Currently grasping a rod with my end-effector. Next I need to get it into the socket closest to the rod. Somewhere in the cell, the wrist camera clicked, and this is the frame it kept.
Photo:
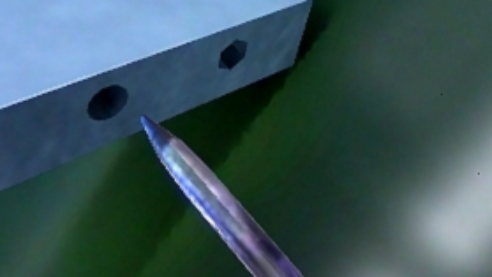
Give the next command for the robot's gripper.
Shift the rod 5 mm left. Then push it straight in.
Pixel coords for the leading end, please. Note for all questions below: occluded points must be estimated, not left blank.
(143, 117)
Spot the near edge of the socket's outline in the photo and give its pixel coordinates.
(97, 91)
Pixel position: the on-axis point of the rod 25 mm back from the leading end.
(199, 183)
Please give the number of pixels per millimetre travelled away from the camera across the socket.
2.4
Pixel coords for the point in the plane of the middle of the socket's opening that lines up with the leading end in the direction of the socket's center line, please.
(119, 89)
